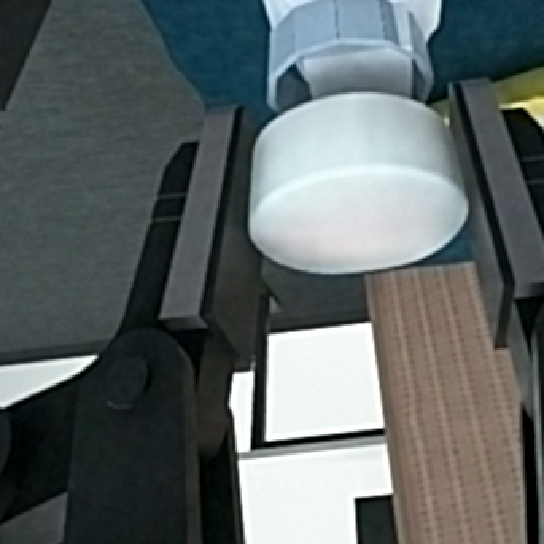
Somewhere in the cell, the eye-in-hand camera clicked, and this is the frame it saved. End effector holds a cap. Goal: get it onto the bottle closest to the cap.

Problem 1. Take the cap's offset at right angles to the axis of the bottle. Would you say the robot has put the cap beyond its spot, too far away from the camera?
Yes
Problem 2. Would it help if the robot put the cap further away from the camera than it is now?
No
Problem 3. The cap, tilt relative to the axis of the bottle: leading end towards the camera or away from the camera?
Away
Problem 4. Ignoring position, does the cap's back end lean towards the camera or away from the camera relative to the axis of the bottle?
Towards
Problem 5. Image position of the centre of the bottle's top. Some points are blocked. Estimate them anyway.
[351, 91]
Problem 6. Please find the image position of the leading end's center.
[354, 154]
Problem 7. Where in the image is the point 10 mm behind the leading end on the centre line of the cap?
[357, 207]
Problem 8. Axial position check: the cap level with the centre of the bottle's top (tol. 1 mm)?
No
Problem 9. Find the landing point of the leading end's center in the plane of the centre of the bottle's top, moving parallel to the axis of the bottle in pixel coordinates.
[349, 98]
